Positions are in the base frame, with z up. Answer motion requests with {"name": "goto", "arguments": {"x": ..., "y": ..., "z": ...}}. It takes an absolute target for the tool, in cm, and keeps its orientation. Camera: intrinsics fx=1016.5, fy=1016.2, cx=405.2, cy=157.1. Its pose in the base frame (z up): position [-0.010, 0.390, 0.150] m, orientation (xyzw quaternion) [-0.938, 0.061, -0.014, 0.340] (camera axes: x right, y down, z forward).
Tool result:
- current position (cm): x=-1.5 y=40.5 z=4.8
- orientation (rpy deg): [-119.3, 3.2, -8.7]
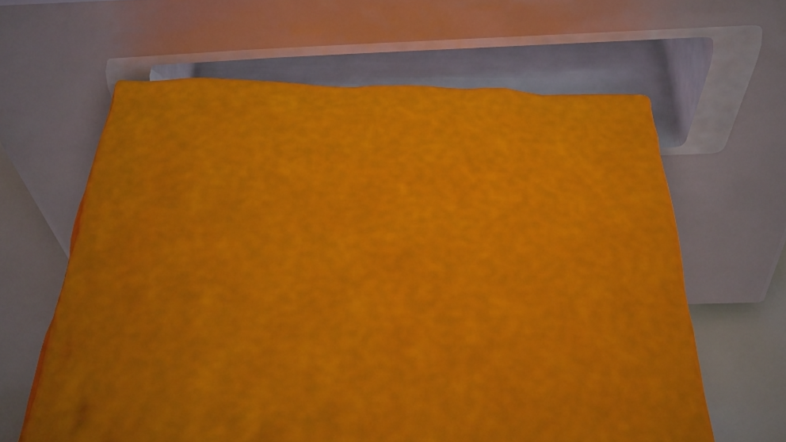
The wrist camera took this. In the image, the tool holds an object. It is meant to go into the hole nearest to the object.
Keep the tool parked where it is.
{"name": "goto", "arguments": {"x": -1.5, "y": 40.5, "z": 4.8}}
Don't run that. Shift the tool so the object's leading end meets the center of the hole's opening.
{"name": "goto", "arguments": {"x": -0.9, "y": 40.5, "z": 5.1}}
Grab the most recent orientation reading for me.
[-119.3, 3.2, -8.7]
